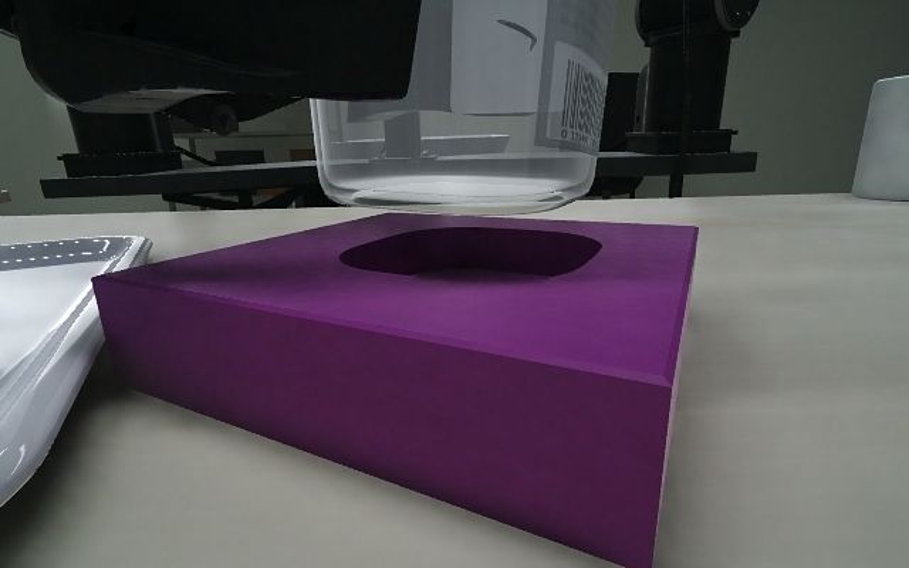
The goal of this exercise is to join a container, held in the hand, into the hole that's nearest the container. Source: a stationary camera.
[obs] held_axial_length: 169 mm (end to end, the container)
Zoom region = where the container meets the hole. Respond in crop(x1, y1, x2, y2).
crop(240, 0, 740, 500)
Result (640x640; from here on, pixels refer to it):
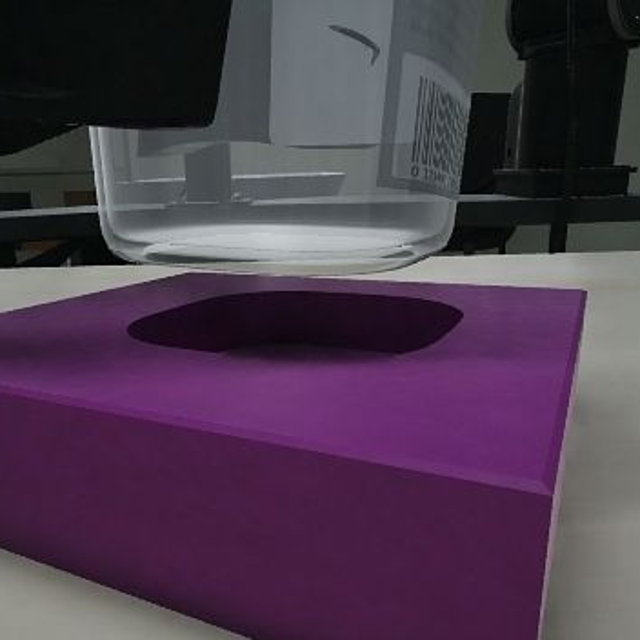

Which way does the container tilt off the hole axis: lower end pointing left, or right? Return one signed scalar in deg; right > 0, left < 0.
-2

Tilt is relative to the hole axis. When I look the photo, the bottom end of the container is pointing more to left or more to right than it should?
left

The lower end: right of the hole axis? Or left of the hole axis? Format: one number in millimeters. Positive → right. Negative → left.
-3.1

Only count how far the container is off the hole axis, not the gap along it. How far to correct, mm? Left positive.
-3.1 mm

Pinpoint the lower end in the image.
(282, 254)

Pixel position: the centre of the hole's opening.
(298, 316)

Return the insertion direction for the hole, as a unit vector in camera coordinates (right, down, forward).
[0.03, 0.96, 0.27]

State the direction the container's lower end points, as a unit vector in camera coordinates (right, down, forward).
[-0.01, 0.96, 0.29]

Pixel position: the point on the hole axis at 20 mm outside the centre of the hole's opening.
(297, 217)

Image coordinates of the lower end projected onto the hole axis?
(297, 252)

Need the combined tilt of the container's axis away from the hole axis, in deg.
2°
